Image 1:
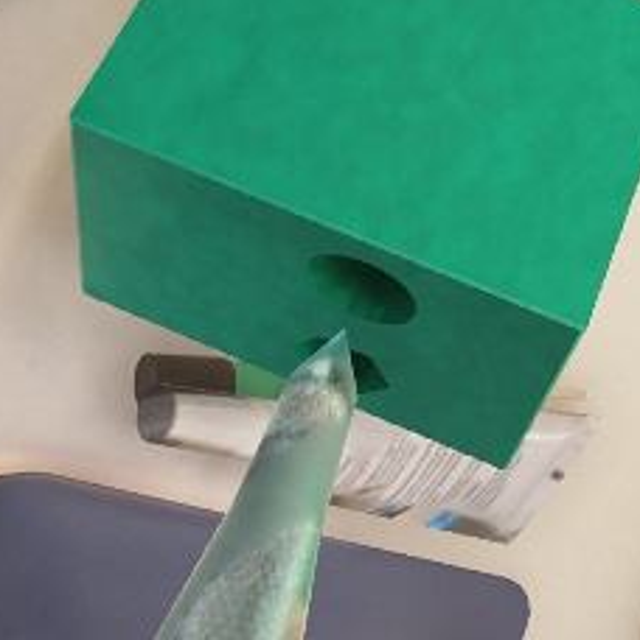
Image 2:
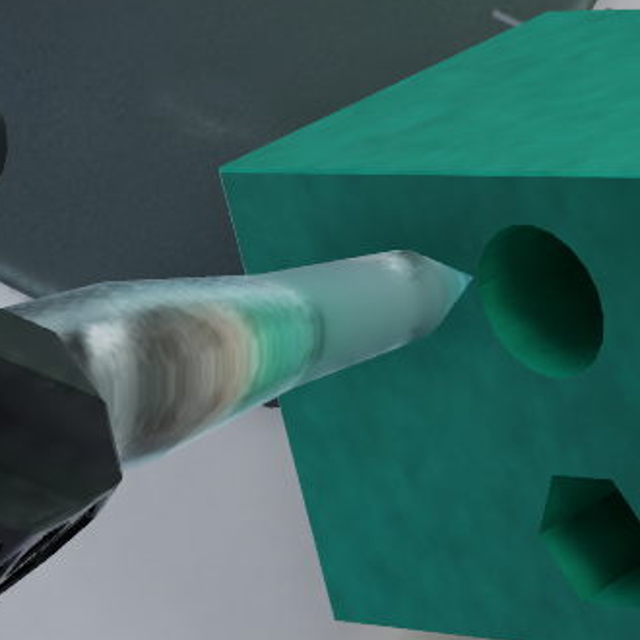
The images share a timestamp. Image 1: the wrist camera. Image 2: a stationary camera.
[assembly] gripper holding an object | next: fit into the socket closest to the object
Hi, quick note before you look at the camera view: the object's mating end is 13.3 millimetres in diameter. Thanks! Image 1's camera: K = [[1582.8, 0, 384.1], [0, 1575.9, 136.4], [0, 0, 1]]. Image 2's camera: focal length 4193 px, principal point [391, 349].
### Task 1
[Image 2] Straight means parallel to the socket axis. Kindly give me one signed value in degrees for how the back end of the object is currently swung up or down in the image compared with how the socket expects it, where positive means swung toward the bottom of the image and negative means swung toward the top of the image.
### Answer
-8.1°
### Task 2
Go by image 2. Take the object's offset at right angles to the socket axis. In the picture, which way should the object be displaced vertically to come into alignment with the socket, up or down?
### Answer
Down
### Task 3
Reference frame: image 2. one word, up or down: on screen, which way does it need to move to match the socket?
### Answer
down
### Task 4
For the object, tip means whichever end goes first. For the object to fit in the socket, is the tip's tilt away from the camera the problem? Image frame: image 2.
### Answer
Yes
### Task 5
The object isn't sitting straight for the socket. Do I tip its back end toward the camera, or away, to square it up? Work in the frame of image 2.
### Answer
Away
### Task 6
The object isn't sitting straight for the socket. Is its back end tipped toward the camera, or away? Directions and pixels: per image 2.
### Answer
Toward
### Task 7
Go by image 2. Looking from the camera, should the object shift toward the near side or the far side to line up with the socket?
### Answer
Far side
